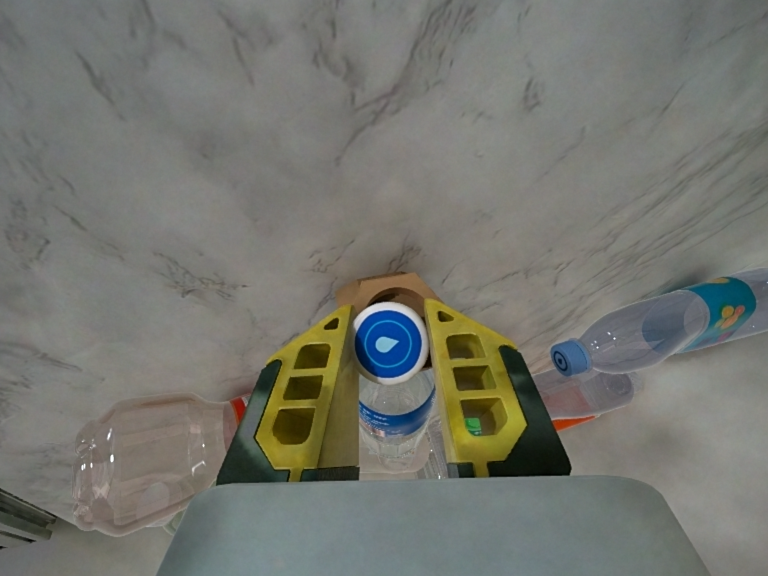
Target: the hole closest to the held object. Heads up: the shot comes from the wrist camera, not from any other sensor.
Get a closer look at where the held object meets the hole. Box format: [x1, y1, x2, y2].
[280, 220, 510, 450]
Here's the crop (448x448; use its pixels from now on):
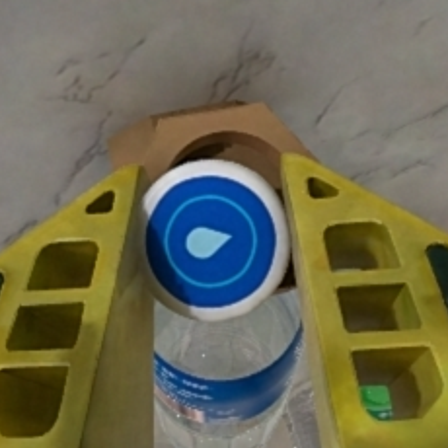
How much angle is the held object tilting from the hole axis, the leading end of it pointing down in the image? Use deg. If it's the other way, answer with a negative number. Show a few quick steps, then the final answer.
Leading end at (214, 233)
10 mm back along its center line: (211, 238)
If it were straight, that would be at (219, 225)
The difference has a component of 13.1 px down in the image
At about 5.12 px/mm, that's 13.1 / 5.12 = 2.6 mm
Its back end leans asin(2.6 / 10) = 15° that way, so its leading end points up in the image
Answer: -15
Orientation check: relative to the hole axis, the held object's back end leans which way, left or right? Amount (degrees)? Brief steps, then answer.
Leading end at (214, 233)
10 mm back along its center line: (211, 238)
If it were straight, that would be at (219, 225)
The difference has a component of 7.5 px left
At about 5.12 px/mm, that's 7.5 / 5.12 = 1.5 mm
Its back end leans asin(1.5 / 10) = 9° that way, so its leading end points right
Answer: left, 9°
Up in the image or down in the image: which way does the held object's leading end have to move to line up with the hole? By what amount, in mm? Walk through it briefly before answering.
Leading end at (214, 233), hole at (231, 197)
Gap along the axis ≈ 10.3 mm
Pushed straight in, it lands at (209, 241)
Its miss has a component of 44.8 px down in the image
Scale that way ≈ 4.34 px/mm
Offset = 44.8 / 4.34 = 10.3 mm
Answer: up, 10.3 mm
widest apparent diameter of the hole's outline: 141 px
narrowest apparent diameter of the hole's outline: 135 px
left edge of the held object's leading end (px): (141, 231)
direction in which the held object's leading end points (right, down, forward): [0.07, 0.07, 0.99]
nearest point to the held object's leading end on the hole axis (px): (237, 186)
